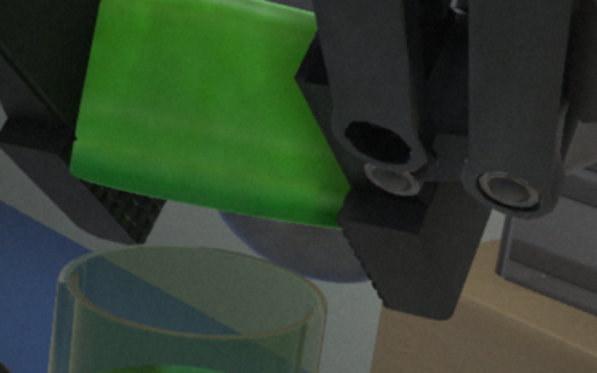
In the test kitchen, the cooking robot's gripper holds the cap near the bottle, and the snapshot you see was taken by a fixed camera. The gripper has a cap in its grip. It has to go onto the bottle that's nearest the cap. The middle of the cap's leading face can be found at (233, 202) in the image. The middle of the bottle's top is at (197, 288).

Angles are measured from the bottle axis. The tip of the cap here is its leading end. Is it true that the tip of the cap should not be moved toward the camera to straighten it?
Yes
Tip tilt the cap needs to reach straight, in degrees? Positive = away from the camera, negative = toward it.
+13°
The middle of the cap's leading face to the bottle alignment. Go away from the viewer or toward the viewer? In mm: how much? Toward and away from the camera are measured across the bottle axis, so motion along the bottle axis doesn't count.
toward, 4 mm
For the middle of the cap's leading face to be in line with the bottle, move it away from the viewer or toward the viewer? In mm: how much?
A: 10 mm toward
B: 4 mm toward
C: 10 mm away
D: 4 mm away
B
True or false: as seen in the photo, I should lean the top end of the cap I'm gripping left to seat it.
True
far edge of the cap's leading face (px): (231, 194)
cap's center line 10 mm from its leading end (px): (250, 100)
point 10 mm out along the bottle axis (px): (208, 188)
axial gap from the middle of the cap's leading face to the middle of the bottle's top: 8 mm
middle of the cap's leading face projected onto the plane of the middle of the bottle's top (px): (224, 275)
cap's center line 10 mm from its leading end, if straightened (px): (245, 101)
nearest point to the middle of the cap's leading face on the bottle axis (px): (206, 213)
